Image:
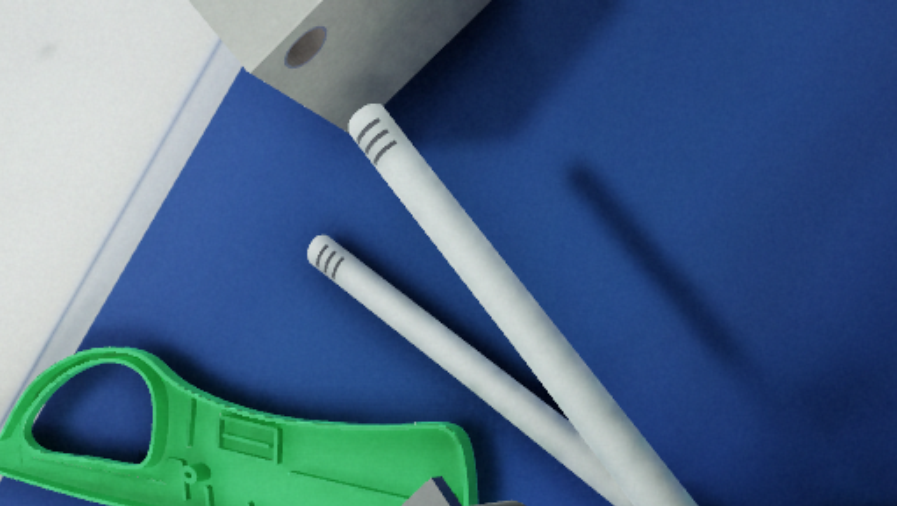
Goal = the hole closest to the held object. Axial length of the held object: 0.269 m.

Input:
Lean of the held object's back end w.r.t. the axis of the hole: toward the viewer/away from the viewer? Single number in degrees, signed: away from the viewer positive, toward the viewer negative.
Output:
-1.2

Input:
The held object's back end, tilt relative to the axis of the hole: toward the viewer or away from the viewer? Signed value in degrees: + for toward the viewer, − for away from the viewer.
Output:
+1.2

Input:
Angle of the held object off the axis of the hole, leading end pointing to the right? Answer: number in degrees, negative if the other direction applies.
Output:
+0.5

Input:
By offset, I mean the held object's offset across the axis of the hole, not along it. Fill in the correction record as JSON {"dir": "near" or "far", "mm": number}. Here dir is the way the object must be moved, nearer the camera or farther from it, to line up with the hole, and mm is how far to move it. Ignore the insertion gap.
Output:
{"dir": "far", "mm": 3.5}
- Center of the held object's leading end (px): [362, 115]
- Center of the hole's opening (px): [306, 47]
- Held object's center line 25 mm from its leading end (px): [445, 215]
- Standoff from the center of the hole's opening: 19.5 mm
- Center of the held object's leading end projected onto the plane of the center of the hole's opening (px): [299, 40]
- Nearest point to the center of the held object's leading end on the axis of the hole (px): [368, 121]
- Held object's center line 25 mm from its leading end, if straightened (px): [447, 215]
